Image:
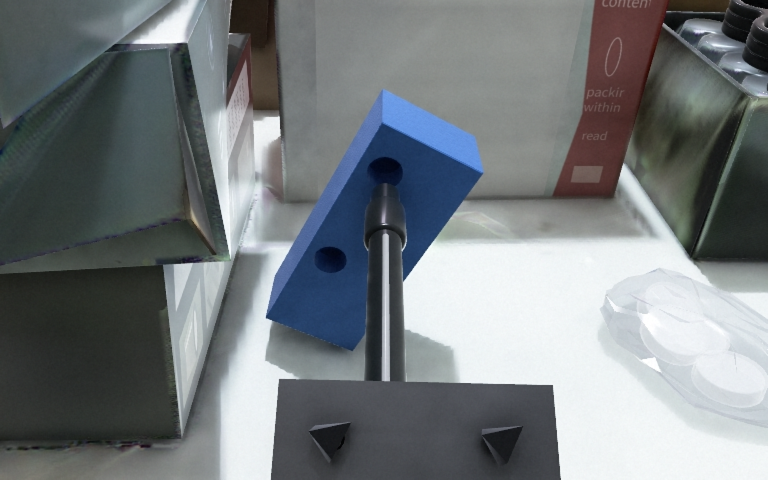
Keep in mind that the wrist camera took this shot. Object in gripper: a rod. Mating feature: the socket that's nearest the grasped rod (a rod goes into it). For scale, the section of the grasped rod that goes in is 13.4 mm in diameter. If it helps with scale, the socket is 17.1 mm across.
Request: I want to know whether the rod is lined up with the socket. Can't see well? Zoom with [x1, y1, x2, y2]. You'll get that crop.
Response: [300, 160, 440, 300]
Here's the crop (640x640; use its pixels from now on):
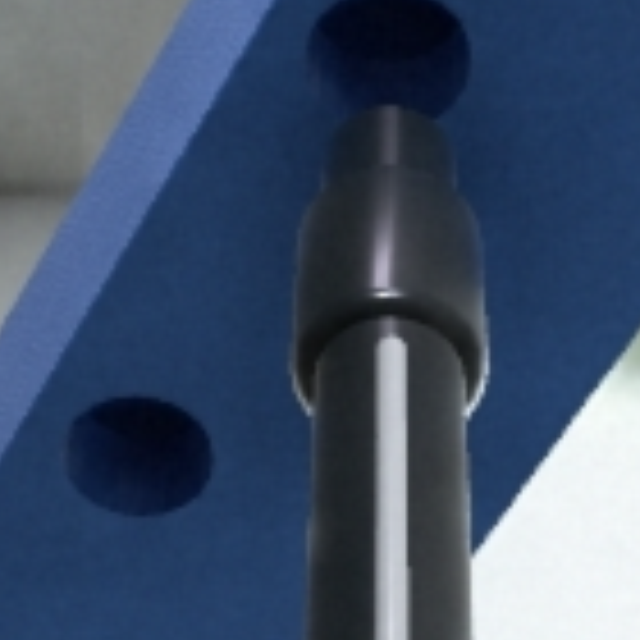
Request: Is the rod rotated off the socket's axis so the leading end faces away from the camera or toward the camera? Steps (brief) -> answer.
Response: Leading end at [389, 157]
50 mm back along its center line: [389, 444]
If it were straight, that would be at [389, 458]
The difference has a component of 13.7 px toward the camera
At about 9.01 px/mm, that's 13.7 / 9.01 = 1.5 mm
Its back end leans asin(1.5 / 50) = 2° that way, so its leading end points away from the camera
Answer: Away
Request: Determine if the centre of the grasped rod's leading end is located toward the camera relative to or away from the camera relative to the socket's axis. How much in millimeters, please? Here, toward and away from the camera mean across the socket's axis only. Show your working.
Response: Leading end at [389, 157], socket at [387, 60]
Gap along the axis ≈ 8.5 mm
Pushed straight in, it lands at [389, 114]
Its miss has a component of 53.8 px away from the camera
Scale that way ≈ 8.35 px/mm
Offset = 53.8 / 8.35 = 6.4 mm
Answer: 6.4 mm away
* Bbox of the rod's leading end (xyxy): [322, 99, 456, 214]
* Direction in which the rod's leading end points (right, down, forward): [0.00, -0.56, 0.83]
